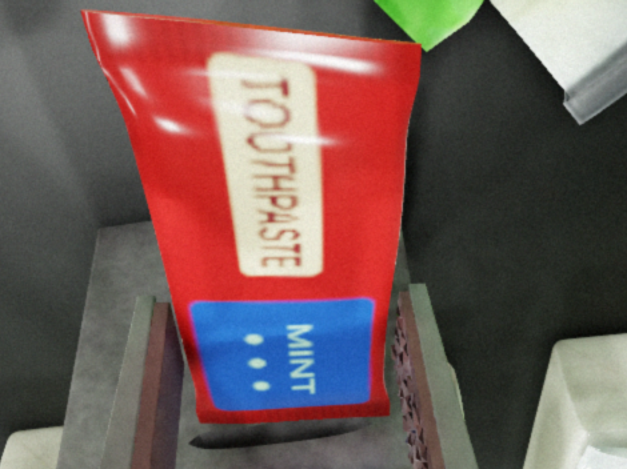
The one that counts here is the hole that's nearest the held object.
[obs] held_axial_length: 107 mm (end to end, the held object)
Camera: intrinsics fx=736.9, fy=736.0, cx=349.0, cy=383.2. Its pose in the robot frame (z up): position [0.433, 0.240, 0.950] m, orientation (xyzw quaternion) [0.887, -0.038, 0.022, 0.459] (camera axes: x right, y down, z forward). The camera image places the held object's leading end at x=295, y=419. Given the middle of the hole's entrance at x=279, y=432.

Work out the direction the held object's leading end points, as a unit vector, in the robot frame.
[-0.05, -1.00, -0.04]
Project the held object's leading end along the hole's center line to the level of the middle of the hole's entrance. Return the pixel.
x=299, y=431
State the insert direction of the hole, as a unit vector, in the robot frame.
[0.07, -1.00, 0.00]
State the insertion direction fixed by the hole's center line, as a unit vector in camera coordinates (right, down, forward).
[0.12, 0.57, 0.81]
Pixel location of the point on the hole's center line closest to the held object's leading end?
x=274, y=421
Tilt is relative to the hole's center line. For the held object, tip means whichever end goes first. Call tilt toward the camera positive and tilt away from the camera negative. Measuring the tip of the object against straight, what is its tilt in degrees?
-4°
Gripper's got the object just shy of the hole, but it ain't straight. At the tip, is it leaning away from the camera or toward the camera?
Away
